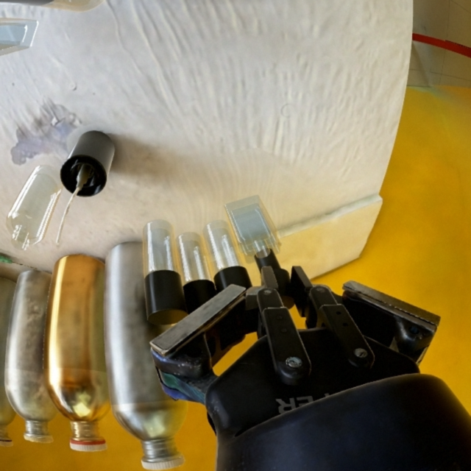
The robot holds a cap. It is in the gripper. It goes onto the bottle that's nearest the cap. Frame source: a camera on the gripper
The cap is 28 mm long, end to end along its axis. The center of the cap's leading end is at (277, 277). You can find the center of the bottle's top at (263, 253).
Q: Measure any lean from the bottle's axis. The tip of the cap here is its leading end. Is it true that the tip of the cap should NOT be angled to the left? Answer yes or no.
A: no
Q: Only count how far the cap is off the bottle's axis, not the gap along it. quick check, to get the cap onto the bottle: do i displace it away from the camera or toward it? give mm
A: toward the camera, 3.4 mm
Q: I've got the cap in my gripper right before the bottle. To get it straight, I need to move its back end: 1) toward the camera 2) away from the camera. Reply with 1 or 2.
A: 2
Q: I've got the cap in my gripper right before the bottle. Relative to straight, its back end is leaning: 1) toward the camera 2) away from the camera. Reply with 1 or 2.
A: 1
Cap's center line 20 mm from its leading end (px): (281, 296)
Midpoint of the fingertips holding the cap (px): (280, 278)
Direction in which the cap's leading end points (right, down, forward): [0.00, -0.58, 0.81]
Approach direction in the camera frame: [-0.27, -0.74, 0.61]
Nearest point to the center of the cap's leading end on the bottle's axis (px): (273, 277)
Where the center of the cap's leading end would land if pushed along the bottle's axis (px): (267, 254)
